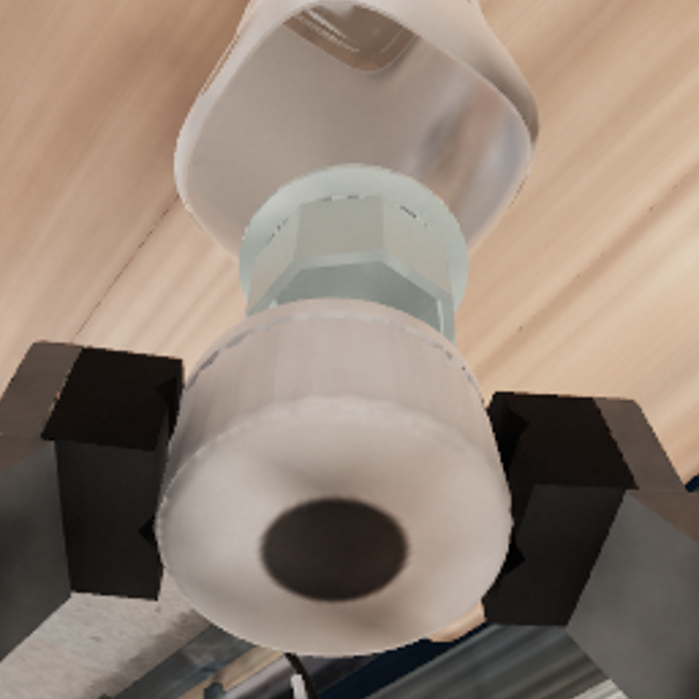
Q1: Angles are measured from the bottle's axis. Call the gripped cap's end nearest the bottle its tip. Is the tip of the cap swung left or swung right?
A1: It's swung left.
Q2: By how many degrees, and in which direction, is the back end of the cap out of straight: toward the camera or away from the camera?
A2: 6°, toward the camera
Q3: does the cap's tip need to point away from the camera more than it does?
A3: no
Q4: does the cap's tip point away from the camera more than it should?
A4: yes
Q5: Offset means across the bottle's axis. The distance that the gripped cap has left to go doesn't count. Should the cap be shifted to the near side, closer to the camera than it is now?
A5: No
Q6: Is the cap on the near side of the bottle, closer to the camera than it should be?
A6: Yes
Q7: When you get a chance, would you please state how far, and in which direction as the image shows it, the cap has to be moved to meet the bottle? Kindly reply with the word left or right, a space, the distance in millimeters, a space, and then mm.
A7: right 2.1 mm
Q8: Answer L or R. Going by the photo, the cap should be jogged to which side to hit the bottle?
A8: R
